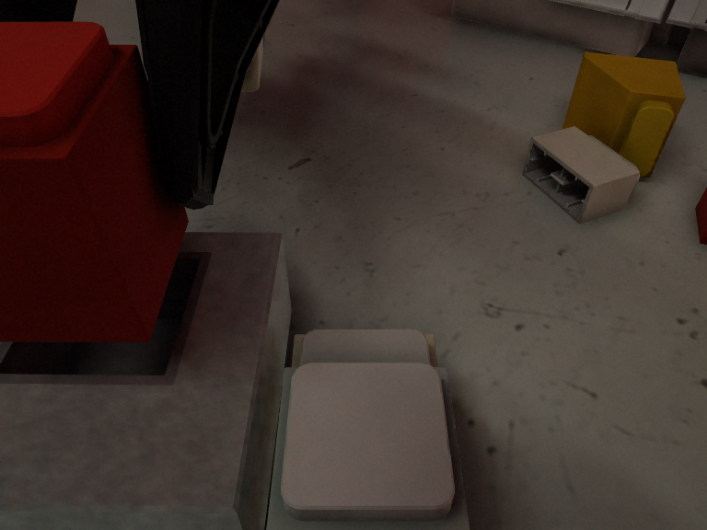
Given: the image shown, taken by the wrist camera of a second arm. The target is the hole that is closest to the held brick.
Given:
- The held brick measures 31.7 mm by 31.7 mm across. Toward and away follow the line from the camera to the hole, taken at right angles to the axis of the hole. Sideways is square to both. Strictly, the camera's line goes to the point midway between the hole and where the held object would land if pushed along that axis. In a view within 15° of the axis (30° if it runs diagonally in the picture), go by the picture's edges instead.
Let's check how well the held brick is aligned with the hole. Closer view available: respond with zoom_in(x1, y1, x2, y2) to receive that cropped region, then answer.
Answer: zoom_in(0, 10, 440, 450)
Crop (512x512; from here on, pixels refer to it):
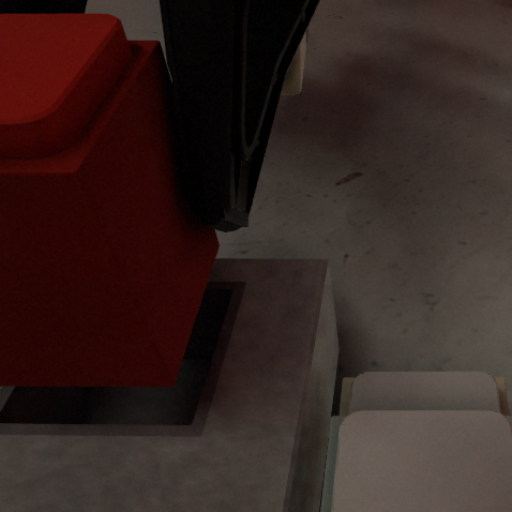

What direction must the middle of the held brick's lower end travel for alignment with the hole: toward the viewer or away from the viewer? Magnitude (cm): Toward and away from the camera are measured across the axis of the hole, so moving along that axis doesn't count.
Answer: Away, 0.3 cm

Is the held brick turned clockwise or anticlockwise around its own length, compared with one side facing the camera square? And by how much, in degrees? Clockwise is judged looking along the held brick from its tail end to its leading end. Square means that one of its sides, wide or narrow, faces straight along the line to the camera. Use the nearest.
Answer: Clockwise, 36°

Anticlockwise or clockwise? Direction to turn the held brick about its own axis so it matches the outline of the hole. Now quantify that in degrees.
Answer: 0°

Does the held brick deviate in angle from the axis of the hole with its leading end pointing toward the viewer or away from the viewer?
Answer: Away

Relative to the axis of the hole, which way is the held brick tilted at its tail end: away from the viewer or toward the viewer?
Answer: Toward

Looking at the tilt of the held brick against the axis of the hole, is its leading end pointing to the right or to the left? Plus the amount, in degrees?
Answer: Right, 1°
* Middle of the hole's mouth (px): [125, 349]
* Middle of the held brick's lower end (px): [104, 309]
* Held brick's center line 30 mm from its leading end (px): [24, 153]
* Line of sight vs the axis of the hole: 47°
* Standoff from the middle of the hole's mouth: 1.3 cm
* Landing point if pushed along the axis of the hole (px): [128, 362]
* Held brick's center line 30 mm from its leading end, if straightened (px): [29, 149]
